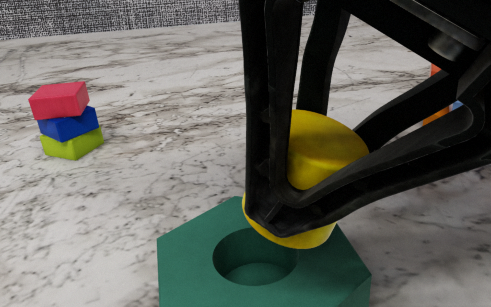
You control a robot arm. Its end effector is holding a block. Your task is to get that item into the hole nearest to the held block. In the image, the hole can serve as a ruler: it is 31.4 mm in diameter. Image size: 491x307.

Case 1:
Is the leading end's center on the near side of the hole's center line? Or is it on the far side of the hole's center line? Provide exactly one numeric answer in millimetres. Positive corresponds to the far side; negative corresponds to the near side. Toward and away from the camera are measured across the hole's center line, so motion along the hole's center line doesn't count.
-8
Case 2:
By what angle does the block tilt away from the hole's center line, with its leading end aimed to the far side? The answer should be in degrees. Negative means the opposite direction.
5.6
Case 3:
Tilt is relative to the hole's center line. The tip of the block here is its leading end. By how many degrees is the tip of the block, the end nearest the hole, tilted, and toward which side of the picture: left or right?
19.1° to the left
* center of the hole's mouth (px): x=255, y=253
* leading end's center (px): x=286, y=215
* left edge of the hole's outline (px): x=212, y=255
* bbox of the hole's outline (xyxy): [212, 227, 298, 285]
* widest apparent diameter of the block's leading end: 95 px
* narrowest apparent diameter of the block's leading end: 58 px
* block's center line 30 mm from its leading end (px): x=319, y=137
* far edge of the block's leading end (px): x=284, y=186
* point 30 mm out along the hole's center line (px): x=250, y=183
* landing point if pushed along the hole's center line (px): x=287, y=268
